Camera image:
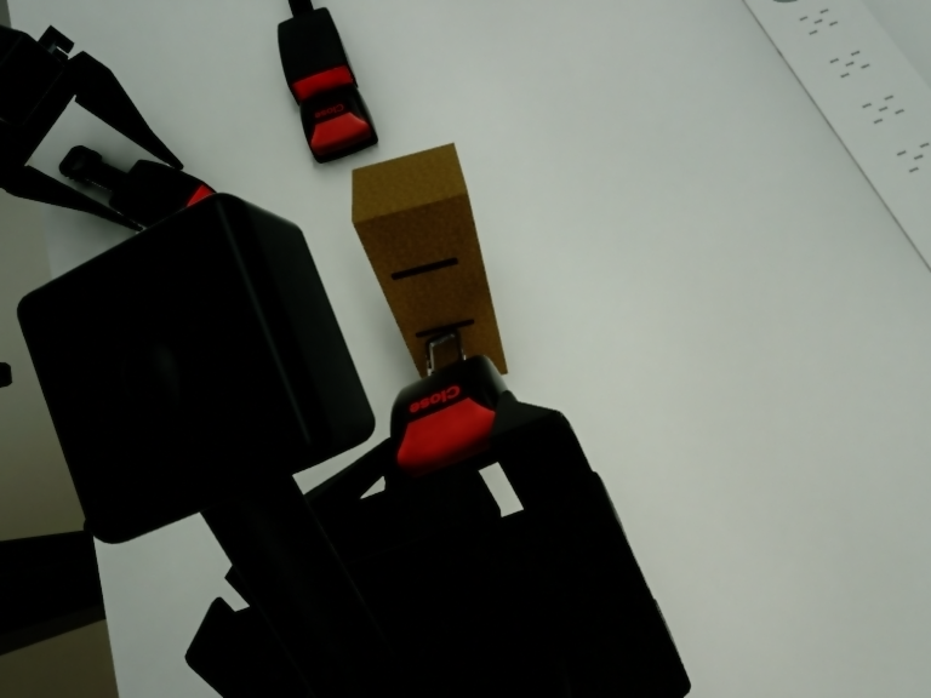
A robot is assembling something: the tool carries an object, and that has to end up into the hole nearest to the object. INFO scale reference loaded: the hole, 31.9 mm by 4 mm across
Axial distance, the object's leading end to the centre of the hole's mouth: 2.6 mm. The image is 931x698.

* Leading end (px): [441, 334]
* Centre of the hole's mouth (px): [444, 328]
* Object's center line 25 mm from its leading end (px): [446, 363]
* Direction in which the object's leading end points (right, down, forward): [-0.12, -0.58, 0.80]
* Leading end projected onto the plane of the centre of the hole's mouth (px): [441, 331]
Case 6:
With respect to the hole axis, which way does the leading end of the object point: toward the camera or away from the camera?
Away
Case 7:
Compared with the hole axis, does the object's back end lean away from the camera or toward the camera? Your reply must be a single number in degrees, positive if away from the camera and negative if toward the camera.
-12
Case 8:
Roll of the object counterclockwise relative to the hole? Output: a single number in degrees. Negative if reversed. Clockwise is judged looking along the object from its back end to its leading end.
12
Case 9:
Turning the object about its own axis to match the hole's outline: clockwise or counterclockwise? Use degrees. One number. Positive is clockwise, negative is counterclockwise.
12
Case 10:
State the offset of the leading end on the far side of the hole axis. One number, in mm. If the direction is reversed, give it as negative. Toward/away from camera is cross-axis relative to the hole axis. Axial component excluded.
1.8
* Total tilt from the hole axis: 12 degrees
